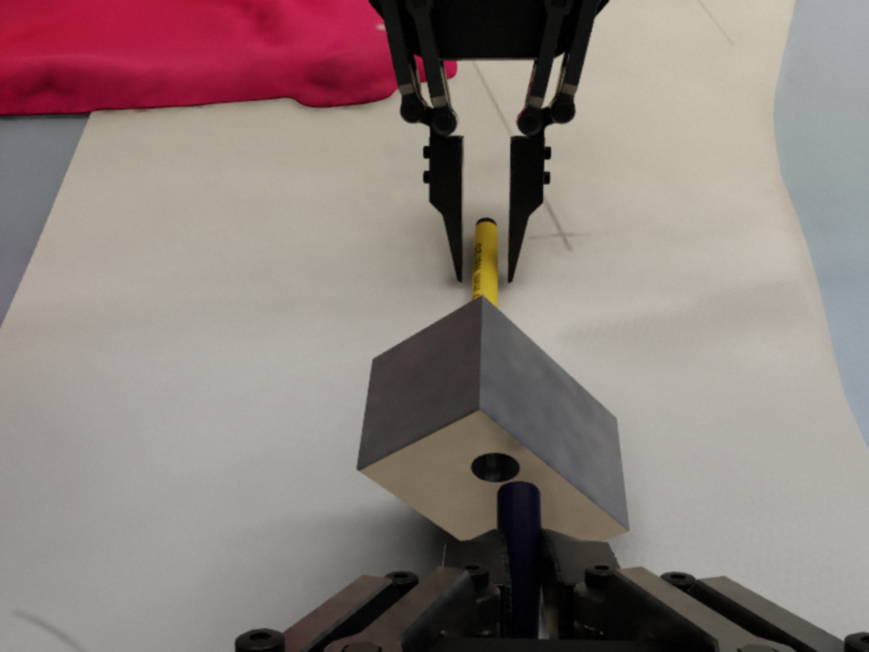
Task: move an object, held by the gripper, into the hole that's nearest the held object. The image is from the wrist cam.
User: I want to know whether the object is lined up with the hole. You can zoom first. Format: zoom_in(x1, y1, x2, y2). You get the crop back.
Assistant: zoom_in(360, 402, 610, 652)
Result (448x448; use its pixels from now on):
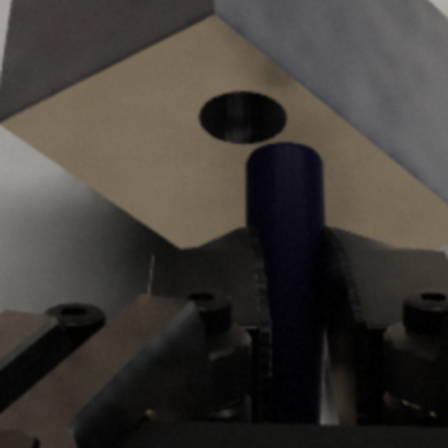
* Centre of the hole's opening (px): [242, 118]
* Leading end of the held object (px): [284, 158]
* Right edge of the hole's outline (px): [287, 118]
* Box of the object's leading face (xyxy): [245, 140, 323, 175]
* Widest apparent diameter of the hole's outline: 88 px
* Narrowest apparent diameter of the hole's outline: 52 px
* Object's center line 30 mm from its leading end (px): [288, 365]
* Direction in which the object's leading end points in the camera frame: [0.04, -0.80, 0.60]
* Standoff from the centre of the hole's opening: 9.7 mm
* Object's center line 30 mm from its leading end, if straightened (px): [287, 350]
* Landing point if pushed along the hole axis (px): [284, 103]
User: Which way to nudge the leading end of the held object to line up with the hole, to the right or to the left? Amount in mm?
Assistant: Left, 6.1 mm
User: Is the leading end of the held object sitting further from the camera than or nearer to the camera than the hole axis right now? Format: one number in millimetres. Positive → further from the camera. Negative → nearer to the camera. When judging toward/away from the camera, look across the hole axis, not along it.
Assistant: -3.7
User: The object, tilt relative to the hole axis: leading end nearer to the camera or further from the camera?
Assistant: Nearer
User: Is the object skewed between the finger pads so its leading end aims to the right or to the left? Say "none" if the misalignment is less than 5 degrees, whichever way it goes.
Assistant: none
